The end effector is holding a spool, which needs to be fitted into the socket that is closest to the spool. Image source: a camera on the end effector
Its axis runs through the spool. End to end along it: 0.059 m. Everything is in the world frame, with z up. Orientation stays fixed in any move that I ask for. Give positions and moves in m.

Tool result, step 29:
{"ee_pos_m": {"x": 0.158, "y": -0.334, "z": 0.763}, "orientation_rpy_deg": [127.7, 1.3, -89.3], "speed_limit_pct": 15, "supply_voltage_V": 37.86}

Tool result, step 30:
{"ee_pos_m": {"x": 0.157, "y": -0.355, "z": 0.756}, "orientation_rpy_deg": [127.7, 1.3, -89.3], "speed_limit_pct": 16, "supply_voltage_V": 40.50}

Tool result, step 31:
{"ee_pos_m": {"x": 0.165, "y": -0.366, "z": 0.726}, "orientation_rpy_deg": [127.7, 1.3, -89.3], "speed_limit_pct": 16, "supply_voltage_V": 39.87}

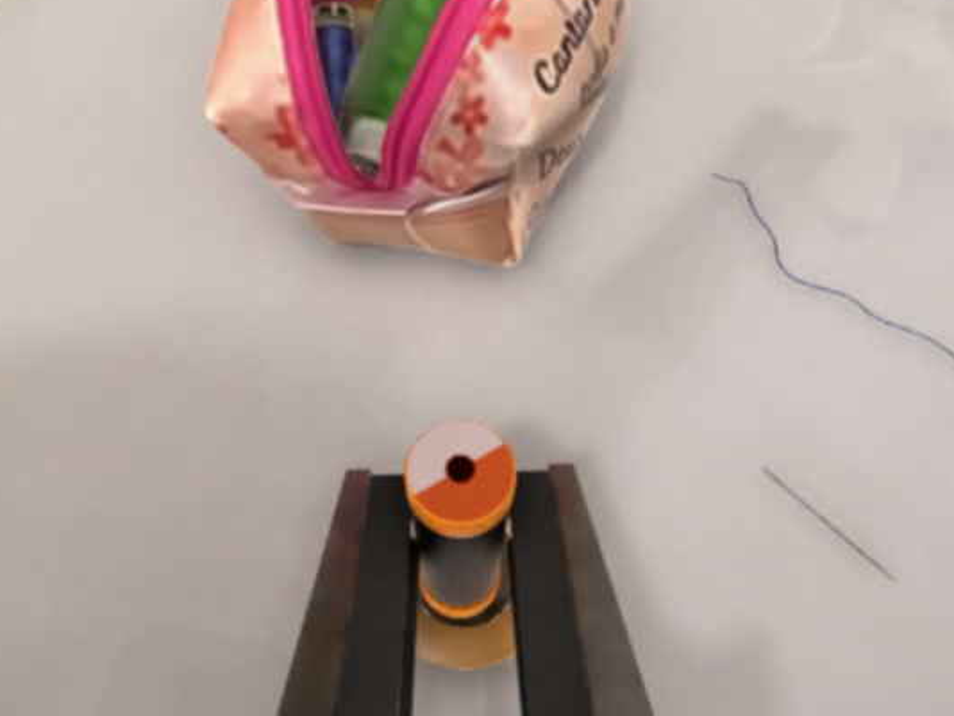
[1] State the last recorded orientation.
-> [127.7, 1.3, -89.3]
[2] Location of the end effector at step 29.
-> {"x": 0.158, "y": -0.334, "z": 0.763}
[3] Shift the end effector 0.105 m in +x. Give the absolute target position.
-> {"x": 0.270, "y": -0.366, "z": 0.726}
